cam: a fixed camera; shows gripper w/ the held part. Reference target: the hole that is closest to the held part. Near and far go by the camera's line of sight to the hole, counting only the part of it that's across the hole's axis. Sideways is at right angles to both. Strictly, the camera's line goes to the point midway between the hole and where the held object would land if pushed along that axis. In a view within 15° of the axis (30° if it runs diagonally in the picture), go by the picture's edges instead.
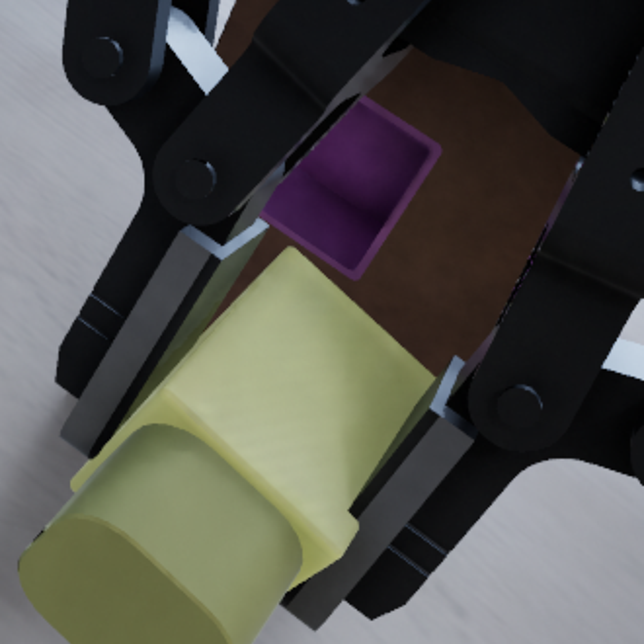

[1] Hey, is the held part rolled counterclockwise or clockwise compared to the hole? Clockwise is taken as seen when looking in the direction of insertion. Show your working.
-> Across its leading end, its midline runs from [238, 296] to [386, 433]
Matched to the hole, that would run from [230, 307] to [395, 424]
So it's rolled about 11° clockwise
=> clockwise
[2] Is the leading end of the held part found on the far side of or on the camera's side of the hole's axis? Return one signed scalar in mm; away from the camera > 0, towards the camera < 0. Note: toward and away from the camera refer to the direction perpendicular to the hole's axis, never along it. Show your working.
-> Leading end at [312, 364], hole at [315, 163]
Gap along the axis ≈ 37.3 mm
Pushed straight in, it lands at [404, 243]
Its miss has a component of 4.5 px away from the camera
Scale that way ≈ 4.54 px/mm
Offset = 4.5 / 4.54 = 1.0 mm
=> 1.0
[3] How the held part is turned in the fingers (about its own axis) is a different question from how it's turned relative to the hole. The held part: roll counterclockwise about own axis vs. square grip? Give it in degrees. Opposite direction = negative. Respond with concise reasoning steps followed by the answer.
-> Across its leading end, its midline runs from [238, 296] to [386, 433]
Square in the fingers, that would run from [231, 306] to [395, 424]
So it's rolled about 10° clockwise
=> -10
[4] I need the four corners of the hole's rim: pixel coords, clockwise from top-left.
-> [273, 45], [432, 149], [353, 272], [212, 176]
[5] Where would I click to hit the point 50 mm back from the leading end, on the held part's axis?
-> [141, 588]
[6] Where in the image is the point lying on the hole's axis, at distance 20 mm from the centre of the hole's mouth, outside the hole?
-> [262, 219]
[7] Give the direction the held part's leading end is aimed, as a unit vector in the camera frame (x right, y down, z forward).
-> [0.52, -0.52, 0.67]
